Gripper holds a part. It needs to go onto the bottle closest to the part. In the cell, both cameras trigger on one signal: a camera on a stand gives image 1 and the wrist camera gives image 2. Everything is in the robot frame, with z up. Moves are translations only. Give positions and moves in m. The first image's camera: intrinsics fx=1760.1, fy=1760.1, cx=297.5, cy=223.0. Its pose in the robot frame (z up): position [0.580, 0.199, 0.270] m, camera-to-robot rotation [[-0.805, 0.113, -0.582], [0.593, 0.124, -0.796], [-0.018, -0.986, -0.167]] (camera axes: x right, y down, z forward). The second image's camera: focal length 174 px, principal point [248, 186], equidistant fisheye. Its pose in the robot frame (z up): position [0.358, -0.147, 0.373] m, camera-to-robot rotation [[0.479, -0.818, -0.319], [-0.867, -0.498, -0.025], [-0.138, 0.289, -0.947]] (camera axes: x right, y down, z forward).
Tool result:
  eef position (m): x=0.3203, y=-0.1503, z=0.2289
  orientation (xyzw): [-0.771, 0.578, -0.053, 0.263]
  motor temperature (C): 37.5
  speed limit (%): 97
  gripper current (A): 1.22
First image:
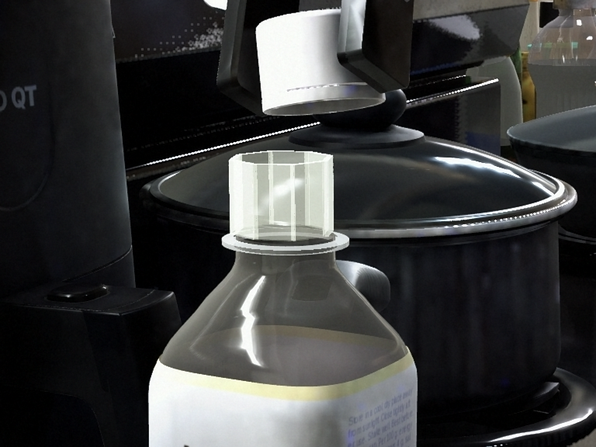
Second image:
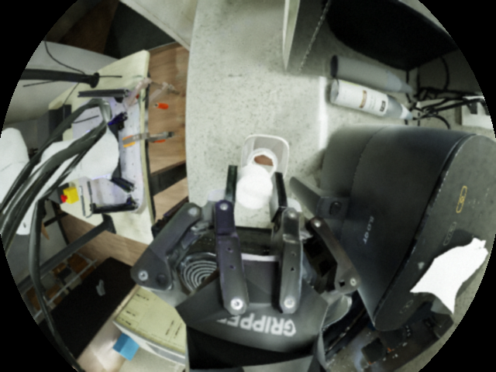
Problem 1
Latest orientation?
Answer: [-0.771, 0.578, -0.053, 0.263]
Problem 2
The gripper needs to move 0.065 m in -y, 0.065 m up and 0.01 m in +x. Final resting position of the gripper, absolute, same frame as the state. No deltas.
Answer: x=0.3303, y=-0.2153, z=0.2939
